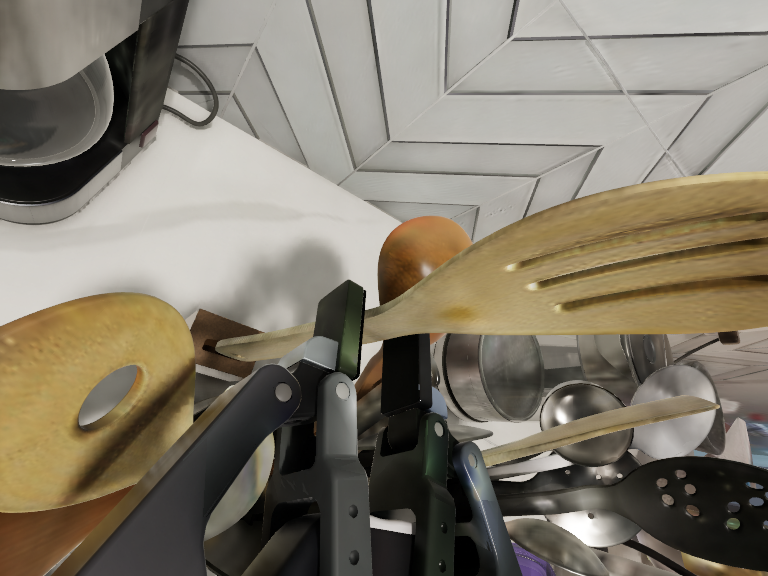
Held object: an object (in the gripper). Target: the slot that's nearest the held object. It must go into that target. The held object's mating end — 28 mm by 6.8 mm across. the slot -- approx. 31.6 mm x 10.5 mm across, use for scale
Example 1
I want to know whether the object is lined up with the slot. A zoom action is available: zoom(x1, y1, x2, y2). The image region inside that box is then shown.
zoom(160, 280, 290, 410)
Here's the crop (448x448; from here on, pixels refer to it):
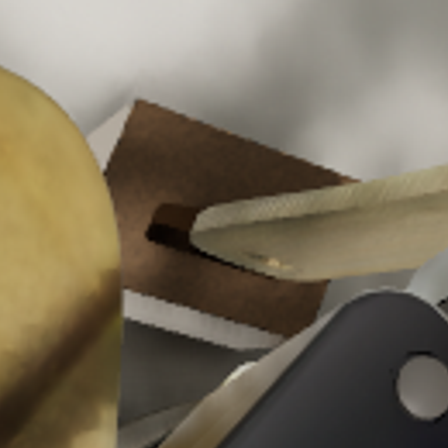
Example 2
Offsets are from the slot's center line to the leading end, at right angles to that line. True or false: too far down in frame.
True
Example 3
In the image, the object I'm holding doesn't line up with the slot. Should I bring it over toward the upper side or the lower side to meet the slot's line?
upper
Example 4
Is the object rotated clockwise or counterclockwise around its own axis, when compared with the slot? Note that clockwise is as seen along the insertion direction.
Clockwise
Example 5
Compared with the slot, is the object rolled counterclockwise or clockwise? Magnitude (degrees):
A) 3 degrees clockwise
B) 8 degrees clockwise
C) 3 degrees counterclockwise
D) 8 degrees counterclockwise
A
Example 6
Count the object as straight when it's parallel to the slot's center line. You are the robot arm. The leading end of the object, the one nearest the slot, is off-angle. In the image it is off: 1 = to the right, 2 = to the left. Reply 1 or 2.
2
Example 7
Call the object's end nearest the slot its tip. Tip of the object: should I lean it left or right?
Right.
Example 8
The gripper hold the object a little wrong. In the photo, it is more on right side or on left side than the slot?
Left side
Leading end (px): (235, 249)
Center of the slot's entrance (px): (221, 239)
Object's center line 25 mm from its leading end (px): (278, 240)
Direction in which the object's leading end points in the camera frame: [-0.66, 0.20, 0.73]
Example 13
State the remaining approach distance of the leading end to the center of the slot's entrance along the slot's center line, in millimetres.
Unclear at this size: about 0 to 33 mm. A closer look would settle it.
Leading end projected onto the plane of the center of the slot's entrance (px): (208, 257)
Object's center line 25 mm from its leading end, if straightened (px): (270, 239)
